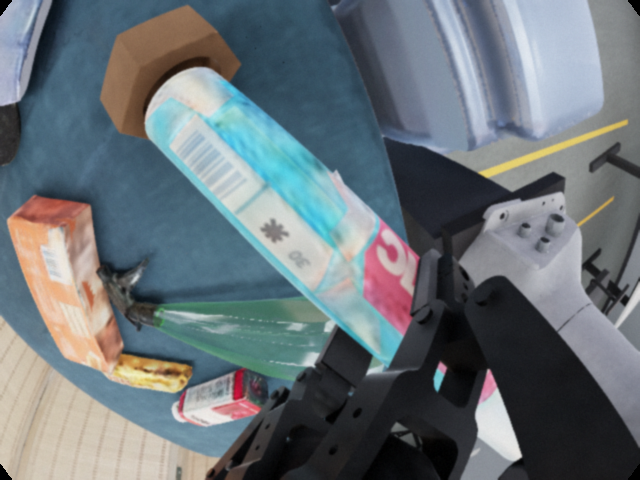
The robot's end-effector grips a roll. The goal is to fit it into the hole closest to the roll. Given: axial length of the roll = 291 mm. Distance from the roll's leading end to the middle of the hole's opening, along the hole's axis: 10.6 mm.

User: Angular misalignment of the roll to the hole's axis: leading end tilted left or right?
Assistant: Left

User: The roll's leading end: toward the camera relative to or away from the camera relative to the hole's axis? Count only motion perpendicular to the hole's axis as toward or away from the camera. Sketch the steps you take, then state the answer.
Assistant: Leading end at (181, 104), hole at (183, 93)
Gap along the axis ≈ 10.6 mm
Pushed straight in, it lands at (172, 92)
Its miss has a component of 7.6 px toward the camera
Scale that way ≈ 1.03 px/mm
Offset = 7.6 / 1.03 = 7.4 mm
Answer: Toward

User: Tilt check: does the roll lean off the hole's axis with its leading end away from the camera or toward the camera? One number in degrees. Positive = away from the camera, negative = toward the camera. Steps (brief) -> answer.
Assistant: If it were straight, the roll would be seen about 56° from end-on
It's seen about 49° from end-on
Its rear end leans 56 - 49 = 7° toward the camera, so its leading end points away from the camera
Answer: 7

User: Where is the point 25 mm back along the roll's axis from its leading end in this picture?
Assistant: (209, 131)

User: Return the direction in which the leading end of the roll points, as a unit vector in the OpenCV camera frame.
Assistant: [-0.72, -0.69, 0.00]

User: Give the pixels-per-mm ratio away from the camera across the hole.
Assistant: 1.0

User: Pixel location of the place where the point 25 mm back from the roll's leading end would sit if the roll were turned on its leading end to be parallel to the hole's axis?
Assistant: (207, 136)

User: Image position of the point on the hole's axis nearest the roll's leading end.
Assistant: (192, 104)

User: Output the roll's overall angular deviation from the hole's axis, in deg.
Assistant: 9
